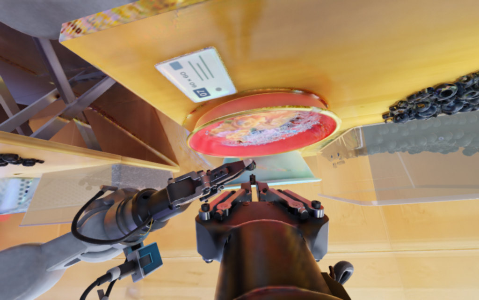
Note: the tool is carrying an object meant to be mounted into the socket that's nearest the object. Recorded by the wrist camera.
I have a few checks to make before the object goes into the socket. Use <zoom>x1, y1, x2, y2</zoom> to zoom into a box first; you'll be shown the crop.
<zoom>200, 140, 300, 240</zoom>
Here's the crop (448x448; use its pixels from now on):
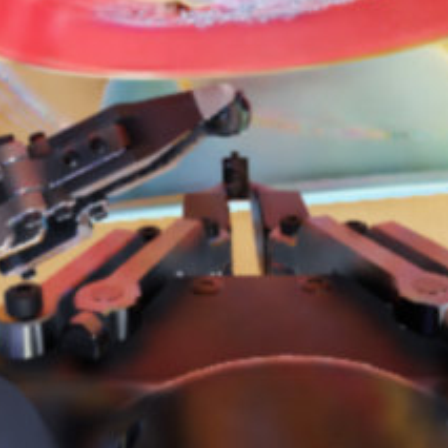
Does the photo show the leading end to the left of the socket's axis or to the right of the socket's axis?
right
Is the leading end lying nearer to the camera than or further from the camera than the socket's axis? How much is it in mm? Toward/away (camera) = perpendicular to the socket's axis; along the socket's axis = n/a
Hard to tell from this view: somewhere between 25 mm nearer and 2 mm further. I'd look again from closer, or from another side.
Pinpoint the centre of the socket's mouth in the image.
(226, 135)
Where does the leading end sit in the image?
(234, 151)
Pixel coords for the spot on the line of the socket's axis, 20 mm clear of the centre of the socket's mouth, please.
(232, 197)
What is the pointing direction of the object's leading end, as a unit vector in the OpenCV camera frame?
[-0.03, -0.96, 0.28]
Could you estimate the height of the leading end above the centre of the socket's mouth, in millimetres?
6 mm
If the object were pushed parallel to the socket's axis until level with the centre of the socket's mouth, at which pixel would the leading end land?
(232, 132)
